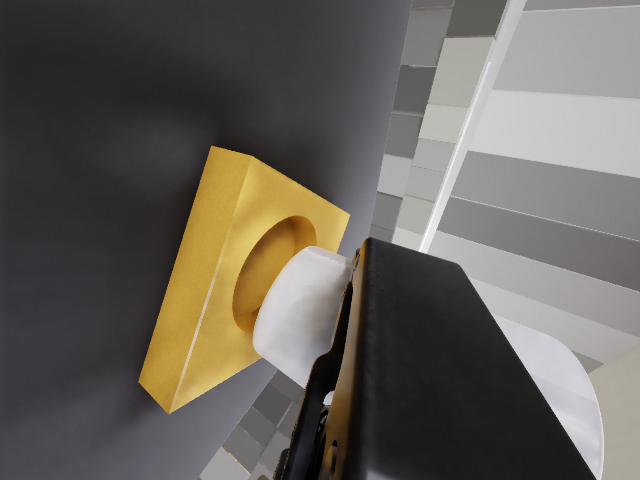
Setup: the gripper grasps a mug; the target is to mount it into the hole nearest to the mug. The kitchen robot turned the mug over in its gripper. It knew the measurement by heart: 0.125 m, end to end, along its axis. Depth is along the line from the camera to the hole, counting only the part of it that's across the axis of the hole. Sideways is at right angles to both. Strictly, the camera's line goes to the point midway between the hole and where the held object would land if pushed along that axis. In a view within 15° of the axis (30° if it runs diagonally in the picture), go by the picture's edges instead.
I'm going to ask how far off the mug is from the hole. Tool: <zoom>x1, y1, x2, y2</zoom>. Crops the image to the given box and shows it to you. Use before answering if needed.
<zoom>160, 120, 450, 410</zoom>
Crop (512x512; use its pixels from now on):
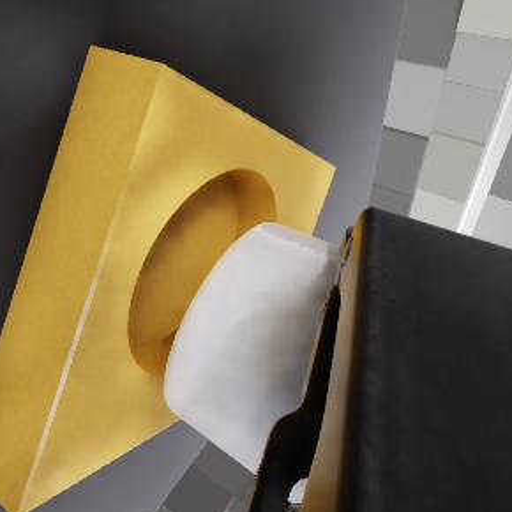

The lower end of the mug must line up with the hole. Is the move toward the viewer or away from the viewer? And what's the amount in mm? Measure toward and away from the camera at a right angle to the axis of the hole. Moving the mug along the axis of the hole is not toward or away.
toward, 9.4 mm

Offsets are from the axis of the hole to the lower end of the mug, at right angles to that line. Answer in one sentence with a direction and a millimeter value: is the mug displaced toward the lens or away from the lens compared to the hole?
It is displaced 9.4 mm away from the lens.

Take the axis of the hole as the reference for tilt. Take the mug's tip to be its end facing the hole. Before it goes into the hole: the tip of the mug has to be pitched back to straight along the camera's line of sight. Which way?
Away from the lens

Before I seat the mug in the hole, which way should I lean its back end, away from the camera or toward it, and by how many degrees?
Toward the camera, by 7.4 degrees.

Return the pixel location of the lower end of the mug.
(228, 310)

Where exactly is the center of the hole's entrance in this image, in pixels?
(217, 272)

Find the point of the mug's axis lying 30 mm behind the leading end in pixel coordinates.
(305, 352)

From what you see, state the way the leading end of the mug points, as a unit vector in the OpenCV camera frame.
[-0.88, -0.38, 0.29]

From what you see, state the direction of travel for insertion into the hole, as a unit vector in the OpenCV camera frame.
[-0.85, -0.33, 0.41]

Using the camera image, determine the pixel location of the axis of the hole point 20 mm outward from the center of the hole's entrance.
(266, 296)

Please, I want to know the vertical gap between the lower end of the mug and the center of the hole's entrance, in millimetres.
6.2 mm

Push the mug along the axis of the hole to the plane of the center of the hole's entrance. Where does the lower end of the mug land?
(214, 303)

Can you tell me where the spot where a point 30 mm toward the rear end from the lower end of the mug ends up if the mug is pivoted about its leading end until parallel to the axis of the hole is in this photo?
(303, 351)
